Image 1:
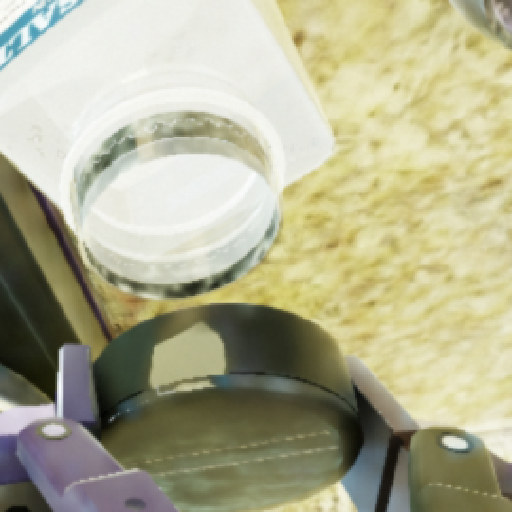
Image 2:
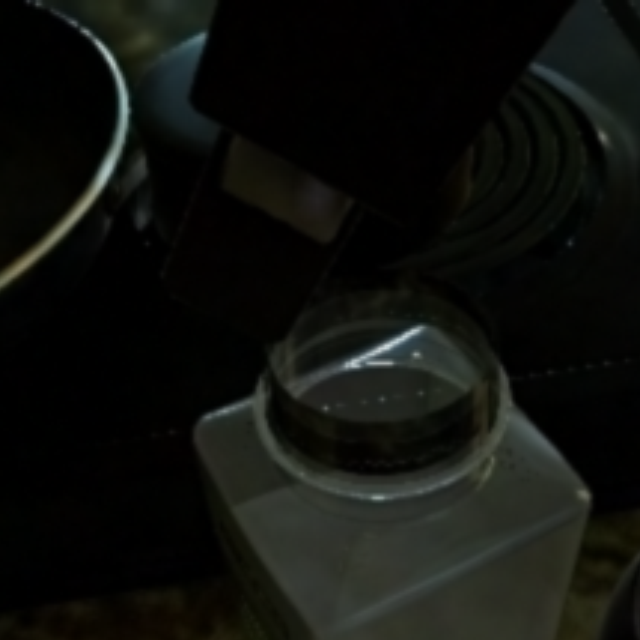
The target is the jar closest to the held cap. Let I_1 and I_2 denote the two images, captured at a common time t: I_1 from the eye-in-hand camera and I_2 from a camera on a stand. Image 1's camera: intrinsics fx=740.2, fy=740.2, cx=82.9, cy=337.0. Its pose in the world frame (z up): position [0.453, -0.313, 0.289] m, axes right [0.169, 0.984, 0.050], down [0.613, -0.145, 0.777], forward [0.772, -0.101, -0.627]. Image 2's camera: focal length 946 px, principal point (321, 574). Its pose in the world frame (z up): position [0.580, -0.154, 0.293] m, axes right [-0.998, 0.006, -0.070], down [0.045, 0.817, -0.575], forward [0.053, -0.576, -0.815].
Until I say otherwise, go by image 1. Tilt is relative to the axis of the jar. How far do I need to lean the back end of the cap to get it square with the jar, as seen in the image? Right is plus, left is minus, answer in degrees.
4°
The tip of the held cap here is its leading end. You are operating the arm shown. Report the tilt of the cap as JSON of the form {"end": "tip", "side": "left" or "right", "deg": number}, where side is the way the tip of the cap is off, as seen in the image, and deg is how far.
{"end": "tip", "side": "right", "deg": 4}
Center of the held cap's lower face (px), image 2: (310, 192)
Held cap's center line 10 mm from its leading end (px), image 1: (218, 422)
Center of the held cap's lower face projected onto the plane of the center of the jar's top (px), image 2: (324, 350)
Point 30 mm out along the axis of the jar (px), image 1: (199, 332)
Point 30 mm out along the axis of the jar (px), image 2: (376, 209)
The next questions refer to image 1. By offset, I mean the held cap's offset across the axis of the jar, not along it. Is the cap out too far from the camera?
Yes
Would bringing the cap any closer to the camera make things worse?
No
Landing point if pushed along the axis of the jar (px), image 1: (191, 265)
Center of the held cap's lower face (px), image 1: (214, 382)
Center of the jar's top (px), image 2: (379, 340)
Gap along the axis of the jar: 35.5 mm
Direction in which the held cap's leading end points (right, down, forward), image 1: [0.02, -0.80, 0.61]
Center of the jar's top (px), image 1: (180, 233)
